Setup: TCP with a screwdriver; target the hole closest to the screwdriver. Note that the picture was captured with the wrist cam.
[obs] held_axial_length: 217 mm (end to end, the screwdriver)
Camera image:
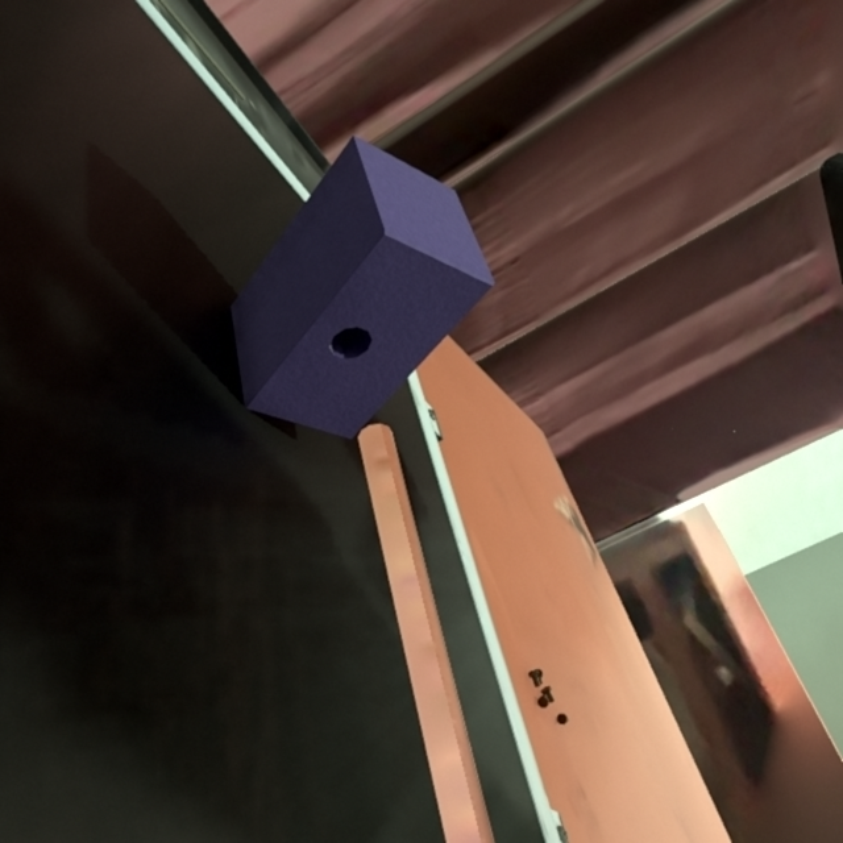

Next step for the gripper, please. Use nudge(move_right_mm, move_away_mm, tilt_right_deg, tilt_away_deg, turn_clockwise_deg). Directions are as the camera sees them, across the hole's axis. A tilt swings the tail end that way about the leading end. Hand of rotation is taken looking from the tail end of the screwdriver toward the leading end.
nudge(0.0, -4.1, 0, 2, 0)
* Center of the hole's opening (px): (351, 343)
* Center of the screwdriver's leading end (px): (374, 434)
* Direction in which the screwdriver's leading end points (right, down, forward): [-0.23, -0.73, 0.64]
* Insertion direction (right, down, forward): [-0.23, -0.75, 0.62]
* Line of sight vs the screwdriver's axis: 50 degrees
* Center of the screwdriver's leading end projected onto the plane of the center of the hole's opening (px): (355, 357)
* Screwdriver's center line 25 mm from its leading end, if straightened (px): (406, 554)
